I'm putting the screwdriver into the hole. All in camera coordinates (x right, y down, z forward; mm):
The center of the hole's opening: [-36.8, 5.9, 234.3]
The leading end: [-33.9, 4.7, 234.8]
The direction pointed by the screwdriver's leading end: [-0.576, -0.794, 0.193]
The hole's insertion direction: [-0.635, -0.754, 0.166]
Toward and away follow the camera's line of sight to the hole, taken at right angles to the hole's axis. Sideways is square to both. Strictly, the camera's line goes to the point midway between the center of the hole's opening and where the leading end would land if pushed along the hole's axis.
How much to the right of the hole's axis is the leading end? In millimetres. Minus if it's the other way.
3

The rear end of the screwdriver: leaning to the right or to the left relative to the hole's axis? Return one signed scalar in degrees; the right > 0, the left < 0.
-4.2

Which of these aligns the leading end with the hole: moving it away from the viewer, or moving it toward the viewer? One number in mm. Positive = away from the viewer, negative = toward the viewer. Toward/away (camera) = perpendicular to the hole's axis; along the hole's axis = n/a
0

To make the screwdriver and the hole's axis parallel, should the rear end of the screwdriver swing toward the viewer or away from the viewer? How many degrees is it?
1.0 deg away
